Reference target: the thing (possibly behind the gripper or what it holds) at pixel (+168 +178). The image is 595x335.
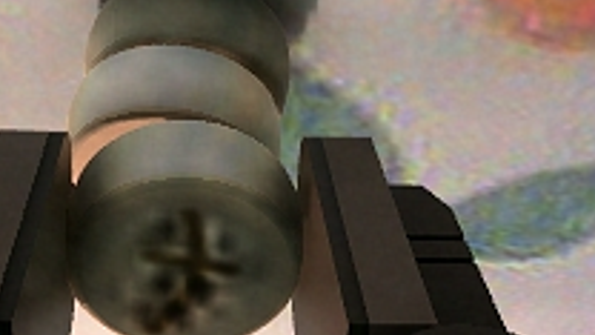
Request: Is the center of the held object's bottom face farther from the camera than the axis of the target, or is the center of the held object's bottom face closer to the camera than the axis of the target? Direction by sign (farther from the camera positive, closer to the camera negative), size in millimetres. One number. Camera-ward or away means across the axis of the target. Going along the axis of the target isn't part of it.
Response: -5
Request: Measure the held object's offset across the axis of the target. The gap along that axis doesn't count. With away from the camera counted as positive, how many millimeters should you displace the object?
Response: 5 mm
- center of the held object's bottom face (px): [185, 208]
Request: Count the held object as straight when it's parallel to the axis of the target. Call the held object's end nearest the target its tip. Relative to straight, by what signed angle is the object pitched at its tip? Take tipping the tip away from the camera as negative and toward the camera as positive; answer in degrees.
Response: -17°
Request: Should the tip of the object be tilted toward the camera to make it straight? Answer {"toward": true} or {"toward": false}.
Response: {"toward": true}
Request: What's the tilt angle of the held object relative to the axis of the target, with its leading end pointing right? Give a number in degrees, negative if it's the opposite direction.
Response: -4
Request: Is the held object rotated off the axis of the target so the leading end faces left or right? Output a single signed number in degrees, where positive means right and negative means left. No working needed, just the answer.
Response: -4
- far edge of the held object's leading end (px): [176, 291]
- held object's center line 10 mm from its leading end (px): [184, 271]
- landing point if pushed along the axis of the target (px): [191, 154]
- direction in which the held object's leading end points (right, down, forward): [-0.05, -0.60, 0.80]
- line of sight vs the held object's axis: 39 deg
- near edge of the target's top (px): [176, 111]
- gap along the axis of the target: 7 mm
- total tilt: 18 deg
